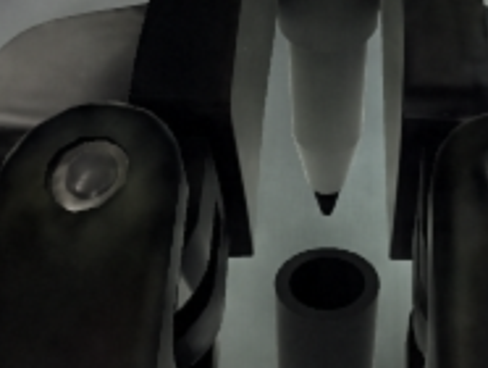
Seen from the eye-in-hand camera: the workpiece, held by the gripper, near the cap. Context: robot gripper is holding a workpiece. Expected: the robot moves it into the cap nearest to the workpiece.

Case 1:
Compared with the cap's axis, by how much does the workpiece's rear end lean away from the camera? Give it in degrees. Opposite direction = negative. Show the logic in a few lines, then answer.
Leading end at (326, 212)
30 mm back along its center line: (327, 49)
If it were straight, that would be at (330, 7)
The difference has a component of 34.1 px nearer to the camera
At about 4.29 px/mm, that's 34.1 / 4.29 = 7.9 mm
Its rear end leans asin(7.9 / 30) = 15° that way, so its leading end points further from the camera
So: -15
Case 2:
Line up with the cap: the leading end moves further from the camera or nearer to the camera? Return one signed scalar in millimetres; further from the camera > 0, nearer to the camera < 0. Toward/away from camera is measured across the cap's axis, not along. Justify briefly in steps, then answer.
Leading end at (326, 212), cap at (327, 282)
Gap along the axis ≈ 3.0 mm
Pushed straight in, it lands at (326, 231)
Its miss has a component of 51.4 px further from the camera
Scale that way ≈ 5.32 px/mm
Offset = 51.4 / 5.32 = 9.7 mm
So: -9.7
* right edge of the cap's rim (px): (365, 283)
